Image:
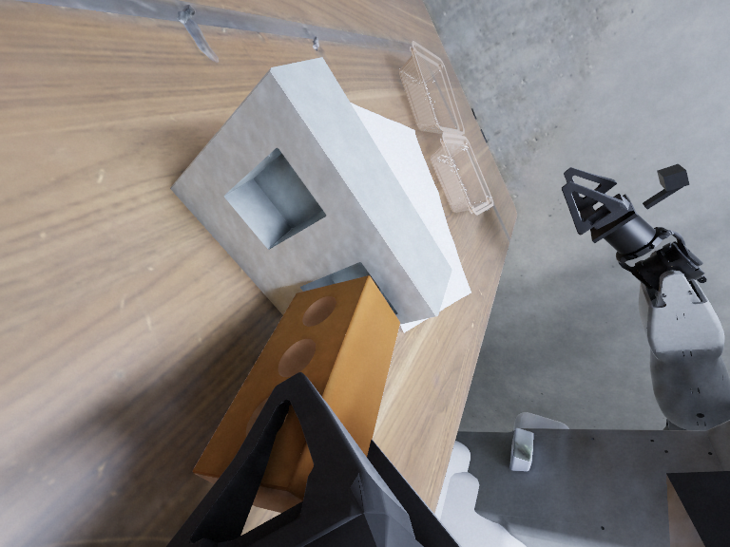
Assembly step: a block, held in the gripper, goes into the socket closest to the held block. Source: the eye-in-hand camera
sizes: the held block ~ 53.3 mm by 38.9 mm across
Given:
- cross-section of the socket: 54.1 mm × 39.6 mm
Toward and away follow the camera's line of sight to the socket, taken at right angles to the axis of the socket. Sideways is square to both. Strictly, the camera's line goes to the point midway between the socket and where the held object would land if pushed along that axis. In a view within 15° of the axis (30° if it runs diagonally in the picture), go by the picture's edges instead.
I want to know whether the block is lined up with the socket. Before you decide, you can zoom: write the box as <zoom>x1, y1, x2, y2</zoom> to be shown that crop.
<zoom>110, 117, 540, 547</zoom>
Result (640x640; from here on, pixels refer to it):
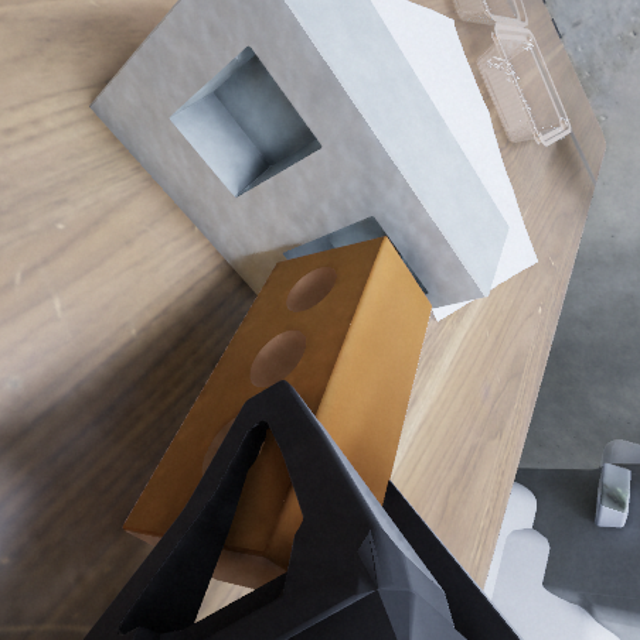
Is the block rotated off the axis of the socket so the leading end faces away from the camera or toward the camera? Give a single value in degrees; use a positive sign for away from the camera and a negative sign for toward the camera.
-1
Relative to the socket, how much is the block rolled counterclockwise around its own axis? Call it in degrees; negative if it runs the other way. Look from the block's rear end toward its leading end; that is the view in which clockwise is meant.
-8
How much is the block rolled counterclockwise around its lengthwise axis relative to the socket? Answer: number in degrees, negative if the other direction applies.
-8
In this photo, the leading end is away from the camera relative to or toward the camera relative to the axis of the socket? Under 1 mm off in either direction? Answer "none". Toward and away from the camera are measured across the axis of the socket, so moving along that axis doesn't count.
toward
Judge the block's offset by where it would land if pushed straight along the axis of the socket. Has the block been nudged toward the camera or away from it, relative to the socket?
Toward it
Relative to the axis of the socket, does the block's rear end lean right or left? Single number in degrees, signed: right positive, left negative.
8
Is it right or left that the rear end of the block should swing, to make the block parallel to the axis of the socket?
left
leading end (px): (353,282)
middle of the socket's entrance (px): (352,272)
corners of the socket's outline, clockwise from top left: (281,253), (373,215), (429,293), (335,317)
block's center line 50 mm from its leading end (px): (307,396)
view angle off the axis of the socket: 50 degrees
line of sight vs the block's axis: 52 degrees
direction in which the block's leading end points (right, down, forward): [0.26, -0.67, 0.70]
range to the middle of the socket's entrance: 19.8 cm
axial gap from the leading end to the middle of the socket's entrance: 0.0068 m
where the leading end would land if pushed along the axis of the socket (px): (360,271)
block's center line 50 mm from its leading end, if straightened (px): (289,384)
